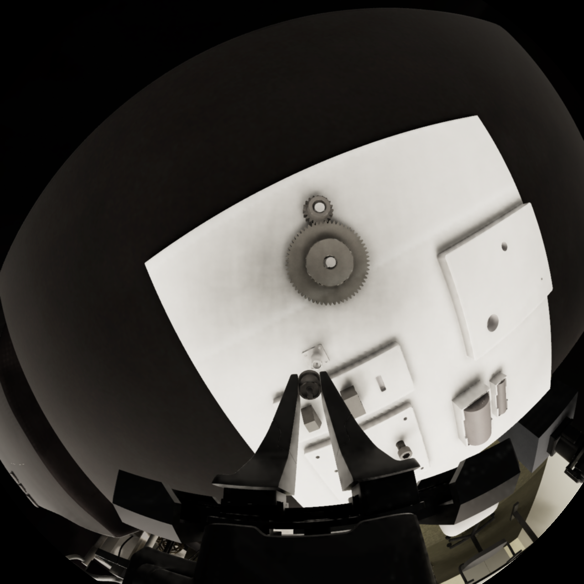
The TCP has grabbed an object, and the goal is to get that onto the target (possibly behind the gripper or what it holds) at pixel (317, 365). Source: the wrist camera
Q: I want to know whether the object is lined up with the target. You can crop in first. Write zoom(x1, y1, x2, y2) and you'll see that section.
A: zoom(260, 320, 360, 420)
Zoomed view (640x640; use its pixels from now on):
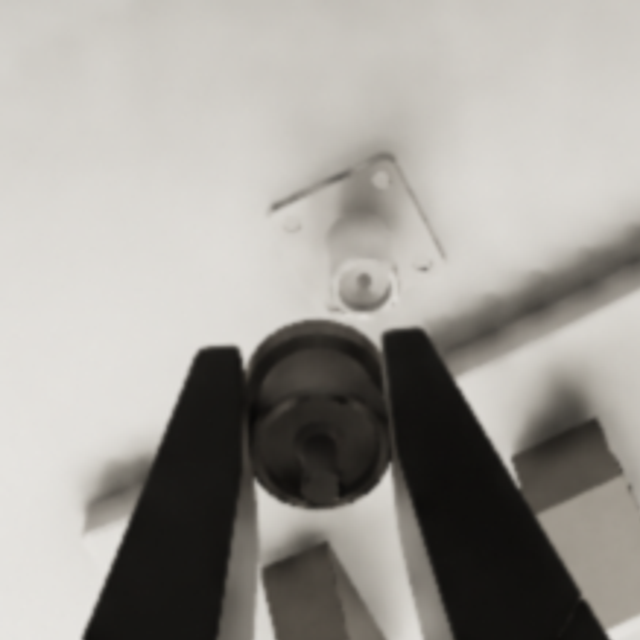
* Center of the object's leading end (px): (316, 381)
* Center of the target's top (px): (364, 288)
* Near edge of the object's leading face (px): (308, 317)
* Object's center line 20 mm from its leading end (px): (321, 478)
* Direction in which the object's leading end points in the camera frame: [0.04, -0.10, 0.99]
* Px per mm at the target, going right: 8.6
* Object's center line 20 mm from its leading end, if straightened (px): (321, 477)
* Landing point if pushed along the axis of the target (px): (310, 290)
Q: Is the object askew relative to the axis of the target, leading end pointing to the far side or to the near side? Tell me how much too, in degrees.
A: Near side, 0.4 degrees
